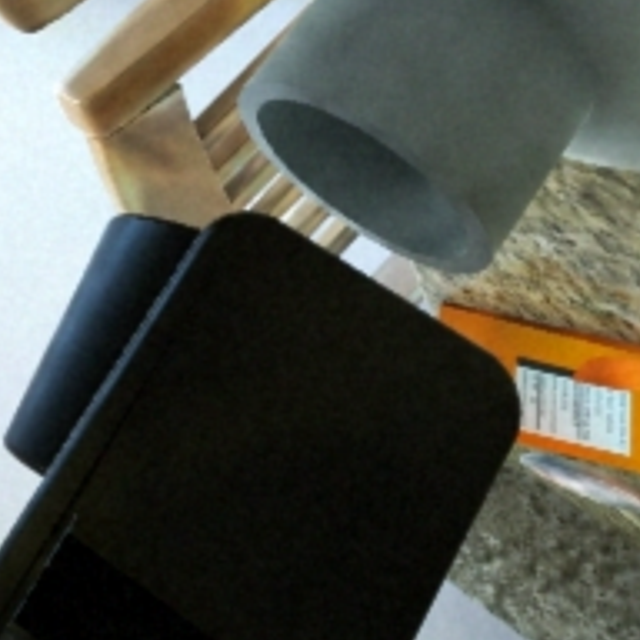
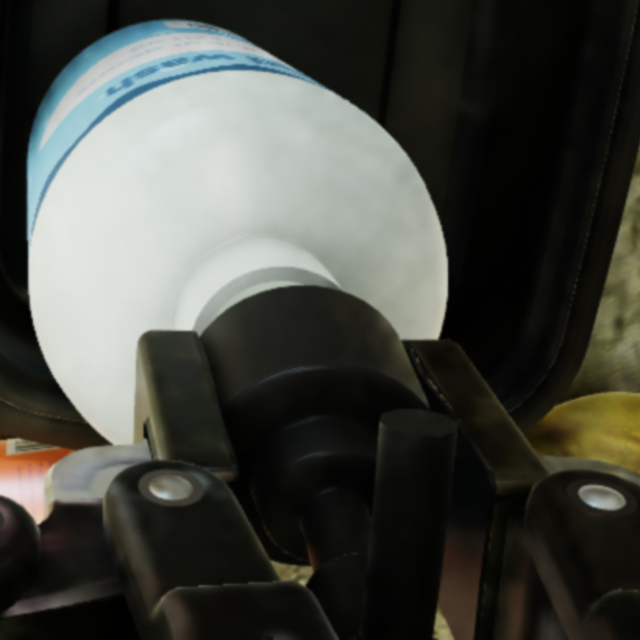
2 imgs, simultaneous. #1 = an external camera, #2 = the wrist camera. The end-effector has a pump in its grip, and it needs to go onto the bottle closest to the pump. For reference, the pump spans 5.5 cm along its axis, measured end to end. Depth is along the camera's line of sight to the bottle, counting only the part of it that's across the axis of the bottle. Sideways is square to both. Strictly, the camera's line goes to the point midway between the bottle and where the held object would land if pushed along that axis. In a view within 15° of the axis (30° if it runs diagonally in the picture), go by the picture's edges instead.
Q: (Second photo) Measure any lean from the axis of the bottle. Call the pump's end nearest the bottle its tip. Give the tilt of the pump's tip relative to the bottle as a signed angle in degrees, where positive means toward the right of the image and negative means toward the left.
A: +8°
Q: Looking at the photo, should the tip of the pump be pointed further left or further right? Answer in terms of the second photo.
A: It should be pointed further left.
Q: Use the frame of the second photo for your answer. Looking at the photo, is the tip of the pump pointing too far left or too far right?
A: It's pointing too far right.
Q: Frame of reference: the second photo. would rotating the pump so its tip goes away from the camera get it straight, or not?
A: yes
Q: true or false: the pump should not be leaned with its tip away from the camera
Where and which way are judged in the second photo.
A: false
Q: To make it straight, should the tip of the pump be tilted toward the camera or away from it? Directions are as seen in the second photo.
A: The tip should be tilted 11° away from the camera.
